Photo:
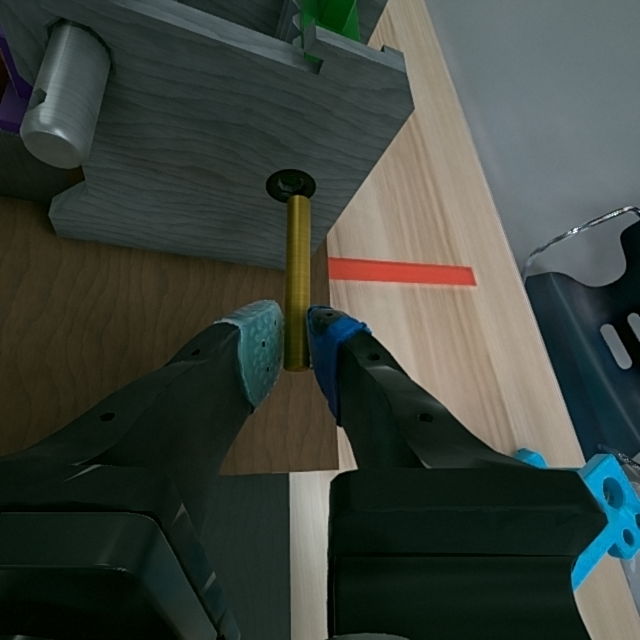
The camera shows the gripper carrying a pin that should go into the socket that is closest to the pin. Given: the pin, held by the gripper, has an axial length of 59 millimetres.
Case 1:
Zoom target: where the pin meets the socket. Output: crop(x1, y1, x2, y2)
crop(250, 140, 380, 270)
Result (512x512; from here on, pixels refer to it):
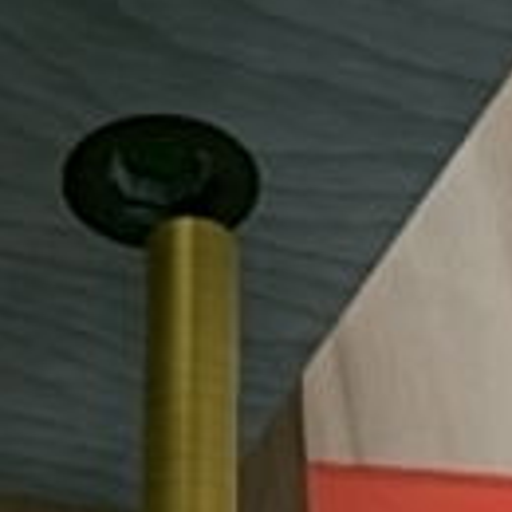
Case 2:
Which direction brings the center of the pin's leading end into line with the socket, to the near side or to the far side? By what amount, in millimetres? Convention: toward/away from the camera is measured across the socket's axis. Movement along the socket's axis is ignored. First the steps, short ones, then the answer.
Leading end at [191, 240], socket at [162, 185]
Gap along the axis ≈ 6.7 mm
Pushed straight in, it lands at [192, 180]
Its miss has a component of 5.7 px to the near side
Scale that way ≈ 7.65 px/mm
Offset = 5.7 / 7.65 = 0.7 mm
Final answer: far side, 0.7 mm
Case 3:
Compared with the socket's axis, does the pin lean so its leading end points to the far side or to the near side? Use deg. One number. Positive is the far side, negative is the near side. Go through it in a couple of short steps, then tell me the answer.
If it were straight, the pin would be seen about 51° from end-on
It's seen about 55° from end-on
Its back end leans 55 - 51 = 4° to the far side, so its leading end points to the near side
Final answer: -4
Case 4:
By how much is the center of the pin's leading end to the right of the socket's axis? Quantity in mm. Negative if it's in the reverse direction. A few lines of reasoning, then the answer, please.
Leading end at [191, 240], socket at [162, 185]
Gap along the axis ≈ 6.7 mm
Pushed straight in, it lands at [192, 180]
Its miss has a component of 29.8 px right
Scale that way ≈ 11.09 px/mm
Offset = 29.8 / 11.09 = 2.7 mm
Final answer: +2.7
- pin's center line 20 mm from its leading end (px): [189, 442]
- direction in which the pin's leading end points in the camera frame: [-0.01, -0.95, 0.31]
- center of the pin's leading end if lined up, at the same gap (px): [161, 245]
